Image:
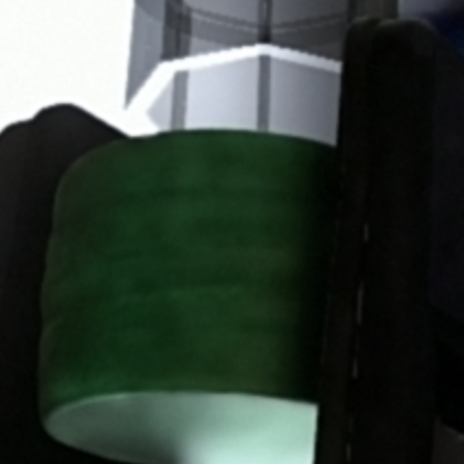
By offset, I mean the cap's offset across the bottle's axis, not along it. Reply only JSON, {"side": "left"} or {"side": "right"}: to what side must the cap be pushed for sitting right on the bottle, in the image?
{"side": "right"}

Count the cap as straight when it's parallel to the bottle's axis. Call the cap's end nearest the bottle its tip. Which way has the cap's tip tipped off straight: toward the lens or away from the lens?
Toward the lens, by 6.5°.

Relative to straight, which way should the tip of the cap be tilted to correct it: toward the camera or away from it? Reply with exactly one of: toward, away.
away
